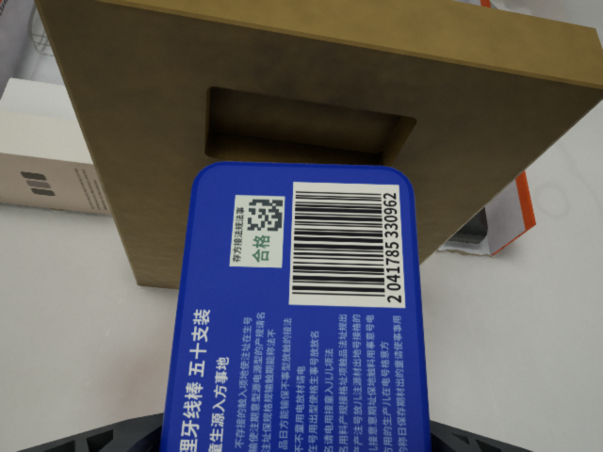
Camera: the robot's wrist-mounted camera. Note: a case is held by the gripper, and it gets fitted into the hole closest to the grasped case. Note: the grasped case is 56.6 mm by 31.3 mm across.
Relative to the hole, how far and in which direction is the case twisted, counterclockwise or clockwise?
It's twisted 9.7° counterclockwise.
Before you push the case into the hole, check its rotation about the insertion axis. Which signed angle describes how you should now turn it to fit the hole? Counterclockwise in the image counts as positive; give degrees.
-9.7°
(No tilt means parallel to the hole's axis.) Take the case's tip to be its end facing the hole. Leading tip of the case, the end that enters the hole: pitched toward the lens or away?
Toward the lens
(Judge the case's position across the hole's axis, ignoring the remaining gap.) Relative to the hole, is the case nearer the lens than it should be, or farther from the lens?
Farther
